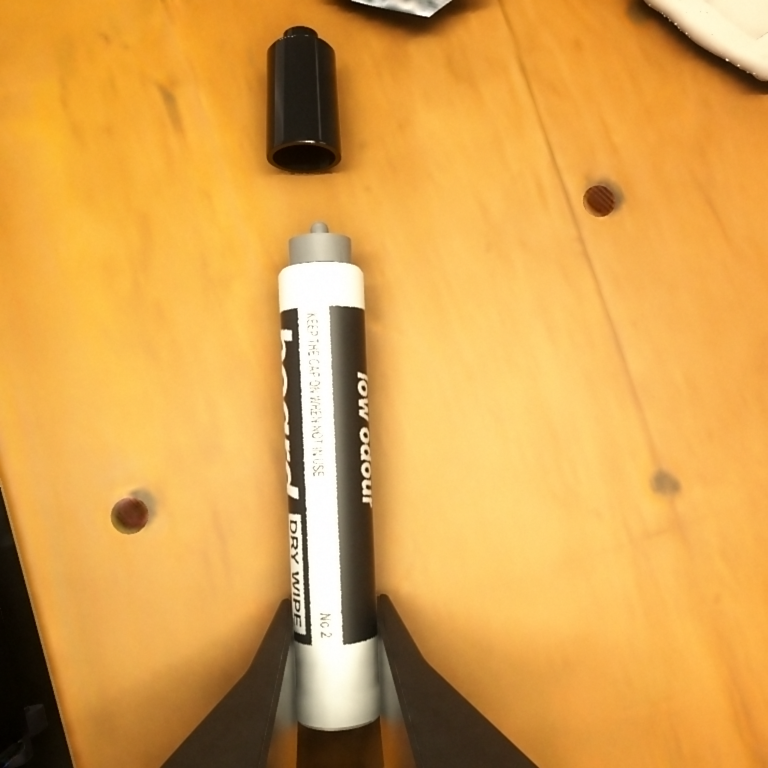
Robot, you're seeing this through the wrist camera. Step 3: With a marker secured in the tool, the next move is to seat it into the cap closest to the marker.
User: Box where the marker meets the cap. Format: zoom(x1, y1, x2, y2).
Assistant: zoom(100, 0, 520, 420)
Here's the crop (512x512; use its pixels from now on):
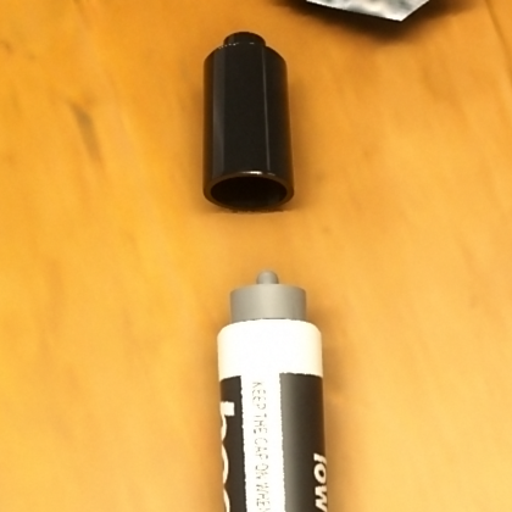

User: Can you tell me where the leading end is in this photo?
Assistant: (267, 269)

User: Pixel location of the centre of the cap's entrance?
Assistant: (249, 192)

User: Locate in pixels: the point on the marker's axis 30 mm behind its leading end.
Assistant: (274, 440)

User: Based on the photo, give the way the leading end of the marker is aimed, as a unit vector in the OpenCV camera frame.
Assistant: [-0.05, -1.00, 0.07]

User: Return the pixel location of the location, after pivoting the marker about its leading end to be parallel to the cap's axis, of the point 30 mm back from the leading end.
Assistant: (272, 439)

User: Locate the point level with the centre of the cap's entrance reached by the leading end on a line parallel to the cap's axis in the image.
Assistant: (264, 175)

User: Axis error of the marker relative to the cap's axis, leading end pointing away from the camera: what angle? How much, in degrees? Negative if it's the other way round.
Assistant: -3.1

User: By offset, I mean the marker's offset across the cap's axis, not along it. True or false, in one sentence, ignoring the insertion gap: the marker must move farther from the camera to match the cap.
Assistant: True, it must move farther from the camera.

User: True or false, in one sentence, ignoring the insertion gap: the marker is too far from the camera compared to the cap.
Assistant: False, it is not too far from the camera.

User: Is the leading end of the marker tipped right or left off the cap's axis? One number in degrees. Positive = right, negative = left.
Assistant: -0.6
